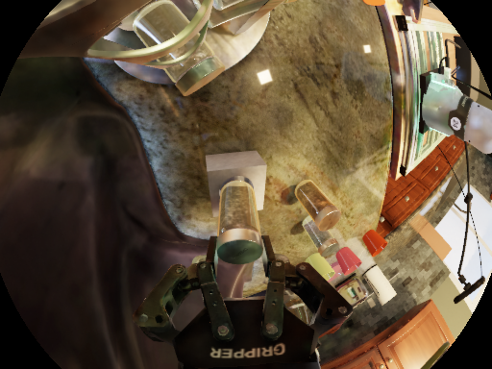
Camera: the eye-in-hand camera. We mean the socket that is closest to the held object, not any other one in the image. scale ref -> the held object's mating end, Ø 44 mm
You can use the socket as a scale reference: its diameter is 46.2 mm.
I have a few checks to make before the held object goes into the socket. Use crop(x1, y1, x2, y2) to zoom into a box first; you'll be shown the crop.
crop(170, 130, 300, 260)
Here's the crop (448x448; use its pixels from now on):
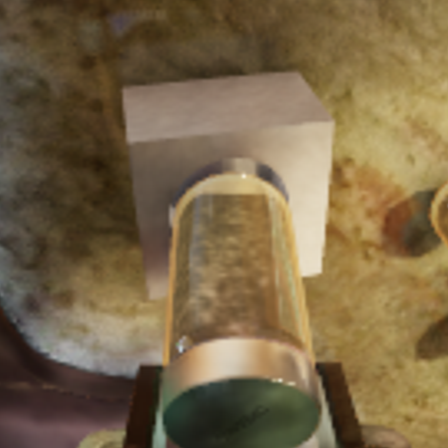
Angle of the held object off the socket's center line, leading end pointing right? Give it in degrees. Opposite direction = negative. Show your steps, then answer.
Leading end at [232, 218]
50 mm back along its center line: [236, 314]
If it were straight, that would be at [264, 310]
The difference has a component of 28.3 px left
At about 3.17 px/mm, that's 28.3 / 3.17 = 8.9 mm
Its back end leans asin(8.9 / 50) = 10° that way, so its leading end points right
So: 10
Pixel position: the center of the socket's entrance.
[230, 210]
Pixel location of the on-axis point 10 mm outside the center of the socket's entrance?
[235, 225]
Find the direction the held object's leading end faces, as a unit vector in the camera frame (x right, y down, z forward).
[-0.06, -0.57, 0.82]
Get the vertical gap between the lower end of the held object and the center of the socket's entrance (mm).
4.8 mm
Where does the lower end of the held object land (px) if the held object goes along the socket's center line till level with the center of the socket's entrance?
[230, 210]
